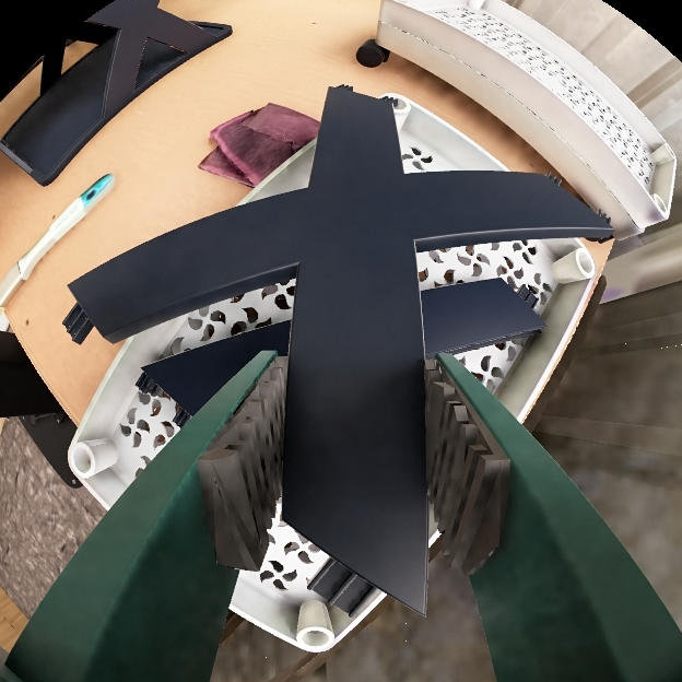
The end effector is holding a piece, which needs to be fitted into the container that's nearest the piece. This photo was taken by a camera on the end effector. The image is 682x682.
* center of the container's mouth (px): [358, 337]
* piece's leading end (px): [356, 226]
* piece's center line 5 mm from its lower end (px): [356, 215]
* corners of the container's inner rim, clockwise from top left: [392, 93], [596, 264], [319, 651], [67, 460]
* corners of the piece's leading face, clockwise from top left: [61, 312], [339, 91], [609, 229], [396, 634]
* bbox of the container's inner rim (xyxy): [67, 93, 596, 651]
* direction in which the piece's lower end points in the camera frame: [-0.03, 0.24, 0.97]
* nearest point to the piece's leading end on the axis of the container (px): [375, 313]
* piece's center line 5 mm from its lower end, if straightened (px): [358, 218]
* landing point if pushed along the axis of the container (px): [345, 272]

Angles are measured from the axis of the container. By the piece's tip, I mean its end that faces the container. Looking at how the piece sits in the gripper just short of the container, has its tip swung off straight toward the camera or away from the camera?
Its tip has swung 12° toward the camera.

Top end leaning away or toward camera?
away

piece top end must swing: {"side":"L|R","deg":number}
{"side":"R","deg":10}

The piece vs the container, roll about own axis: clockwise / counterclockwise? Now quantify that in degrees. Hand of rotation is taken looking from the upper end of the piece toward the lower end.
0°

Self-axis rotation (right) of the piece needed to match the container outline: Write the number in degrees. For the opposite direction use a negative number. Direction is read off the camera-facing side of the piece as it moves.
0

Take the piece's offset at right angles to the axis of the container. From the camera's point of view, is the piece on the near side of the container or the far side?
The far side.
